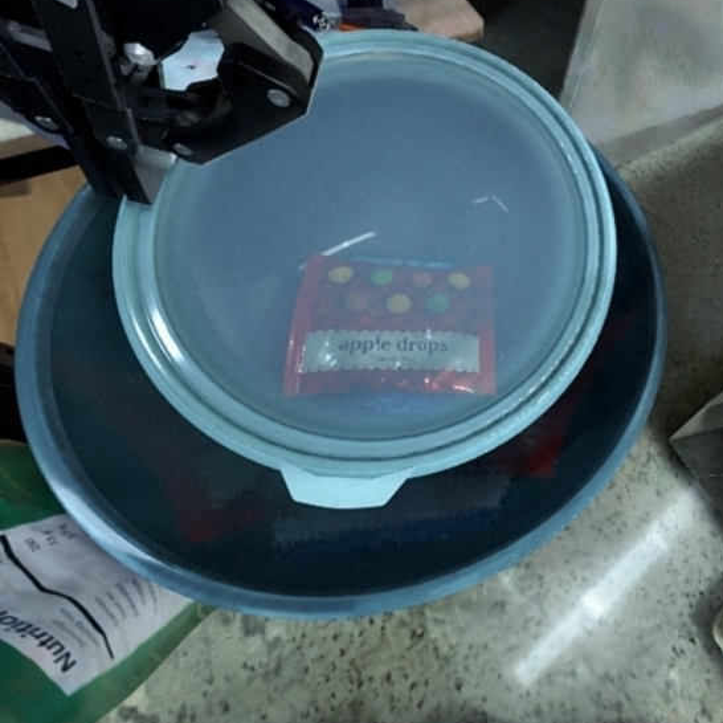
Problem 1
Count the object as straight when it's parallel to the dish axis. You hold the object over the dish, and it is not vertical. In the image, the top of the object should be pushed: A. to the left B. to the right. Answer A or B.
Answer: B
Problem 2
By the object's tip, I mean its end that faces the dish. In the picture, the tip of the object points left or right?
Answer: right
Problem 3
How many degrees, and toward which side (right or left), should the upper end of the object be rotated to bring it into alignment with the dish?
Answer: 3° to the right
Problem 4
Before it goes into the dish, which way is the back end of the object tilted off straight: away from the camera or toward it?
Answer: The back end is tilted 10° toward the camera.
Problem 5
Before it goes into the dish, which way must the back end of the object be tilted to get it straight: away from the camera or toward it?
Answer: The back end must be tilted 10° away from the camera.
